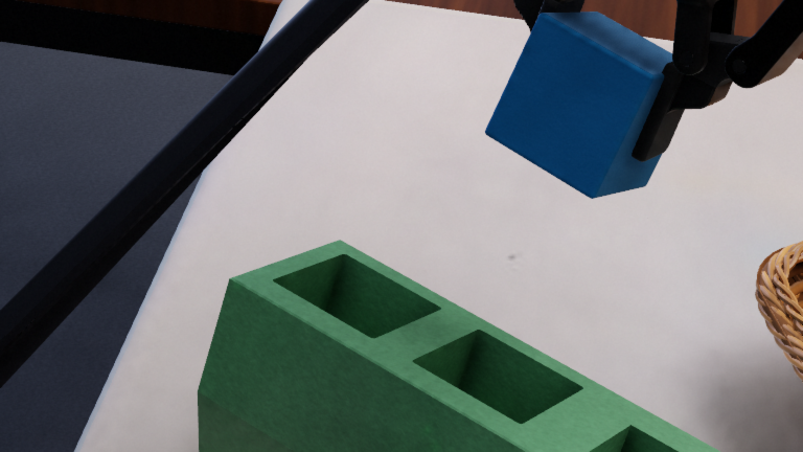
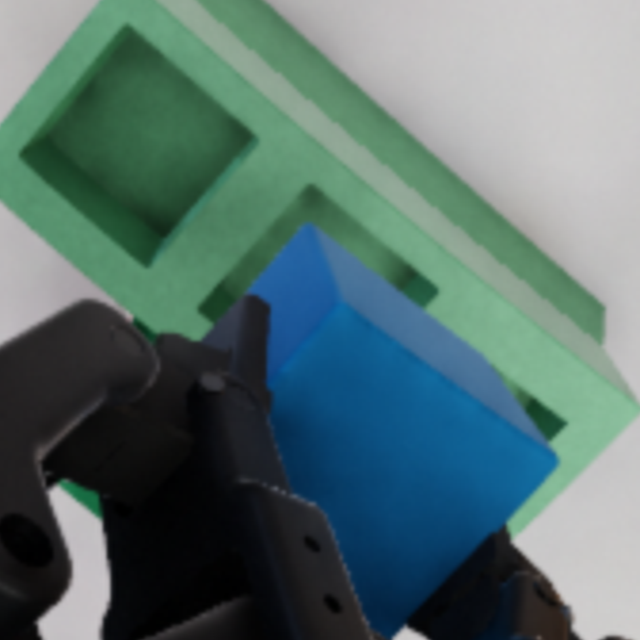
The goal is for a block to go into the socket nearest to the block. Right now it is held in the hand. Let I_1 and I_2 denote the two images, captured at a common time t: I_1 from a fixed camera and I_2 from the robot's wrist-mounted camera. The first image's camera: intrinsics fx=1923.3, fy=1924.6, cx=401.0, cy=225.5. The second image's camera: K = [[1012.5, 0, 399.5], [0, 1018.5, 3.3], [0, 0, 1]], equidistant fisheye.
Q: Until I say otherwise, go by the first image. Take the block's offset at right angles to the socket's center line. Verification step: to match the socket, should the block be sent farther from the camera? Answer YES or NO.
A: NO
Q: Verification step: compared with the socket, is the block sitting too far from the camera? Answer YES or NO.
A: YES
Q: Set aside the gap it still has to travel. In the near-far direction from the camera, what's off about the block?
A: It's too far from the camera.
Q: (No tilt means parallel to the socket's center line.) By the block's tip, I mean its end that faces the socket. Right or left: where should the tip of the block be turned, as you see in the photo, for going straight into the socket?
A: right
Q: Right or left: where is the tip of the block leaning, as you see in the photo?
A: left
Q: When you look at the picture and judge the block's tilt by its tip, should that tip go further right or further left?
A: The tip should go further right.
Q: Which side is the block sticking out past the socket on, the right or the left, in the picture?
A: left
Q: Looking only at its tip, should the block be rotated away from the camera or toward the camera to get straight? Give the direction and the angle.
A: Away from the camera, 4°
